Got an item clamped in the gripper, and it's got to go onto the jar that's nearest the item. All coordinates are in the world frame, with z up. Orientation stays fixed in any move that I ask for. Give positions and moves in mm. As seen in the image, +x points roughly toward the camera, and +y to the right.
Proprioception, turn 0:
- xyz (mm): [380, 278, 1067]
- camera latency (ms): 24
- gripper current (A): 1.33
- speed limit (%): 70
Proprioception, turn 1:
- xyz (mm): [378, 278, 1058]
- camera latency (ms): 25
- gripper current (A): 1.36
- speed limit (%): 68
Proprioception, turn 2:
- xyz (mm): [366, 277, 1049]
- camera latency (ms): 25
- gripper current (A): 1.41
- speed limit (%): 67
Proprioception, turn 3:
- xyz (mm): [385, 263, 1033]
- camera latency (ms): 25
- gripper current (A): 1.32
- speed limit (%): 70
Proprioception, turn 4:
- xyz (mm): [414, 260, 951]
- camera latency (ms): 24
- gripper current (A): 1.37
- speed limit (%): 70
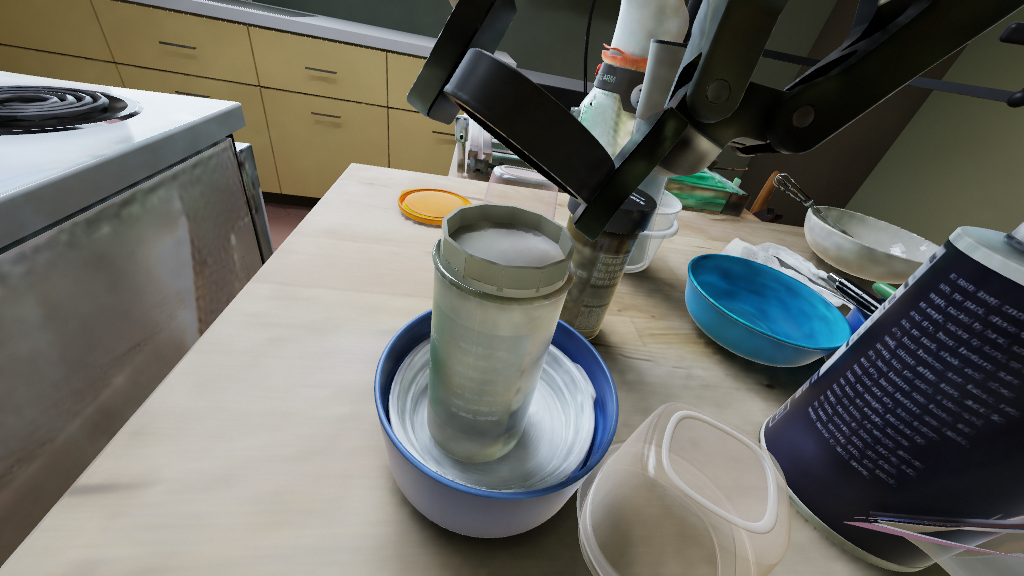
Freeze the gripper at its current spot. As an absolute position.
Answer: [414, 260, 951]
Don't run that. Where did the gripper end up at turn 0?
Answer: [380, 278, 1067]
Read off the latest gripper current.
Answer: 1.37 A
